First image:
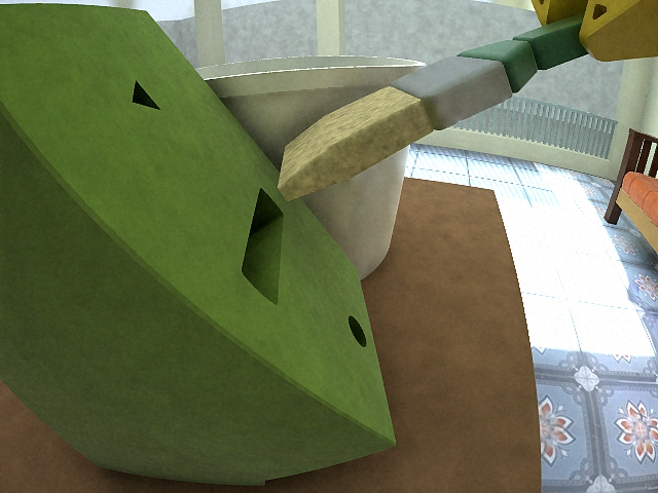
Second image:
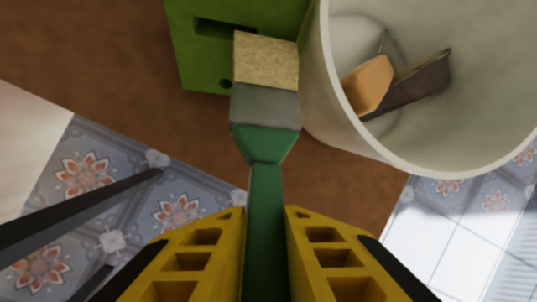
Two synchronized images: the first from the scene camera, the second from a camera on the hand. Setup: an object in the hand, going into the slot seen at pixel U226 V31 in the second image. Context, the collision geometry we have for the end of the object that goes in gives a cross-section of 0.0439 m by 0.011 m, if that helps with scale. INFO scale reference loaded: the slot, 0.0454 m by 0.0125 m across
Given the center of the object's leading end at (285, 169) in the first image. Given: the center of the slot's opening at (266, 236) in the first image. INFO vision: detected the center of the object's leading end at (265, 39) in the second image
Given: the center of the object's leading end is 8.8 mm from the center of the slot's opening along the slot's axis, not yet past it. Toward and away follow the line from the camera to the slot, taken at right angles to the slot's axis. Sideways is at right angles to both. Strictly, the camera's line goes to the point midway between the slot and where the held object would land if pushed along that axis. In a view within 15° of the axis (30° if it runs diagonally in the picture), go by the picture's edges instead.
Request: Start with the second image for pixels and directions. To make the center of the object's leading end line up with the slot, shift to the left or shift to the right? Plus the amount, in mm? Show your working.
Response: Leading end at (265, 39), slot at (226, 31)
Gap along the axis ≈ 8.8 mm
Pushed straight in, it lands at (265, 32)
Its miss has a component of 39.0 px to the right
Scale that way ≈ 1.42 px/mm
Offset = 39.0 / 1.42 = 27.5 mm
Final answer: Left, 27.5 mm

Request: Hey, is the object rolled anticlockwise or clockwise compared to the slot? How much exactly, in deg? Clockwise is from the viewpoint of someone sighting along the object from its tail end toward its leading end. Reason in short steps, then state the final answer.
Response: Across its leading end, its midline runs from (233, 32) to (295, 45)
Matched to the slot, that would run from (233, 33) to (295, 44)
So it's rolled about 2° clockwise
Final answer: Clockwise, 2 deg

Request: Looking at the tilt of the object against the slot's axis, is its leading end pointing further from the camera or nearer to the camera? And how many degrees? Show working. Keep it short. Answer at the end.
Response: If it were straight, the object would be seen about 32° from end-on
It's seen about 37° from end-on
Its tail end leans 37 - 32 = 5° further from the camera, so its leading end points nearer to the camera
Final answer: Nearer, 5 deg

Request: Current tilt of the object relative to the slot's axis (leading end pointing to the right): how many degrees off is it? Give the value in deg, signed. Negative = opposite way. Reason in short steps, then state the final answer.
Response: Leading end at (265, 39)
50 mm back along its center line: (265, 97)
If it were straight, that would be at (266, 91)
The difference has a component of 0.0 px to the right
At about 1.7 px/mm, that's 0.0 / 1.7 = 0.0 mm
Its tail end leans asin(0.0 / 50) = 0° that way
Final answer: 0

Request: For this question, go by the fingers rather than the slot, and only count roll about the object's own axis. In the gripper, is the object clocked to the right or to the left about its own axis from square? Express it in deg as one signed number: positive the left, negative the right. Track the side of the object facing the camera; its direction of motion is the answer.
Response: -12
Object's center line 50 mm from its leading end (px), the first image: (420, 99)
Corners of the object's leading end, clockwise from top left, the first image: (284, 145), (292, 156), (286, 203), (276, 188)
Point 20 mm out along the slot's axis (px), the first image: (327, 197)
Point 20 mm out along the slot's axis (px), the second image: (224, 48)
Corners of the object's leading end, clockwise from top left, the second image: (234, 29), (296, 42), (294, 48), (233, 36)
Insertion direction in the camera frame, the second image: [-0.01, -0.87, 0.49]
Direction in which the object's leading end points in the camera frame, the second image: [0.00, -0.91, 0.41]
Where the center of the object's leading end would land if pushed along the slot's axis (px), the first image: (264, 183)

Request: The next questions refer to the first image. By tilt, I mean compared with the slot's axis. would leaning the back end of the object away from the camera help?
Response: no
